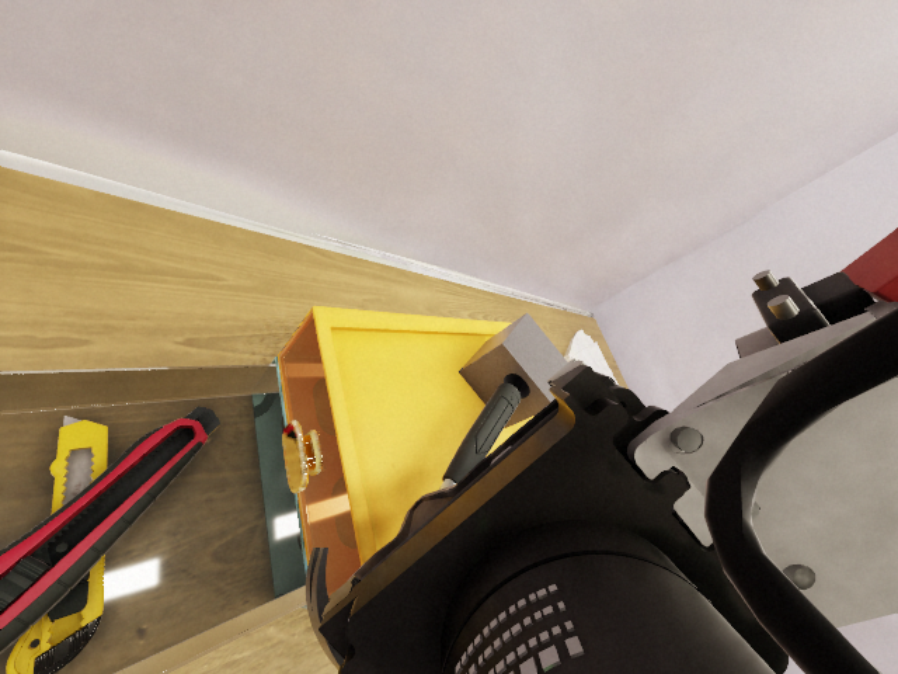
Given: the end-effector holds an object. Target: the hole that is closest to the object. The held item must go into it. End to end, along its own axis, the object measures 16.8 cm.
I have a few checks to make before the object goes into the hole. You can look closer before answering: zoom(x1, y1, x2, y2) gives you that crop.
zoom(430, 320, 580, 470)
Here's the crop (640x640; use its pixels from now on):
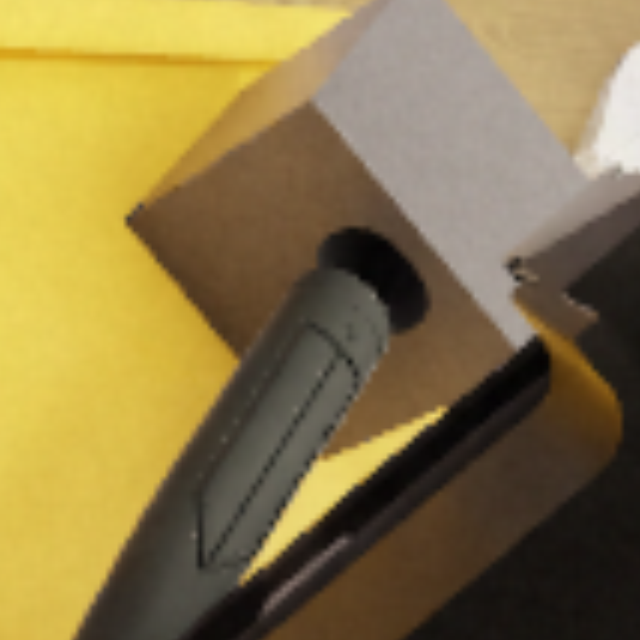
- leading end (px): (346, 304)
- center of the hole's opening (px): (372, 281)
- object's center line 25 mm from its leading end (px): (282, 402)
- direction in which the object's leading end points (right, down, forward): [0.52, -0.50, 0.70]
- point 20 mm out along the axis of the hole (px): (331, 348)
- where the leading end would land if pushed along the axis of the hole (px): (364, 276)
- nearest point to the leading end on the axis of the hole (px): (355, 309)
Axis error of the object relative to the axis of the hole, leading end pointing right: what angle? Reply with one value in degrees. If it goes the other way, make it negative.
+1
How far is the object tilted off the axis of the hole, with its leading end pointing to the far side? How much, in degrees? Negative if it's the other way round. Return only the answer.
-6
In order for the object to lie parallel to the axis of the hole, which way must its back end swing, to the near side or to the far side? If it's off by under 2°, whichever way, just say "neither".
near side
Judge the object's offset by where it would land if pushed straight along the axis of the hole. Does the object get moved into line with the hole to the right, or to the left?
right
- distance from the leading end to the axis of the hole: 0.16 cm
